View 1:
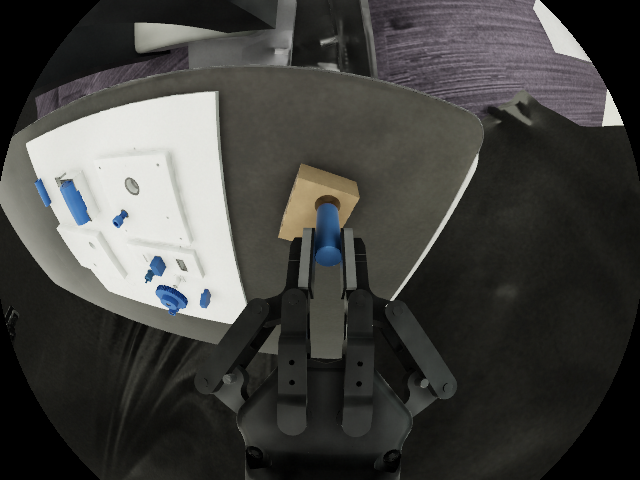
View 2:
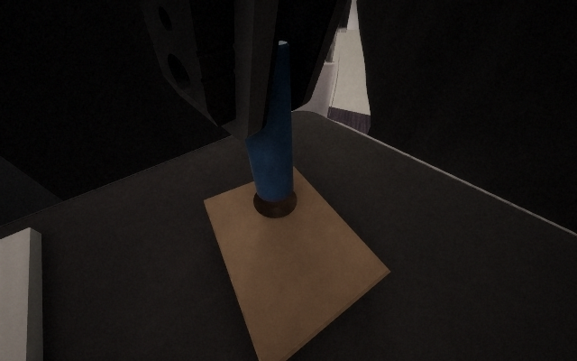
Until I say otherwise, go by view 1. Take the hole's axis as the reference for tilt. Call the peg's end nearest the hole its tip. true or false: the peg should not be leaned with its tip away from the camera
true
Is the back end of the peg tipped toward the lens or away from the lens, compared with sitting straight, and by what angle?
Toward the lens, 5.8°
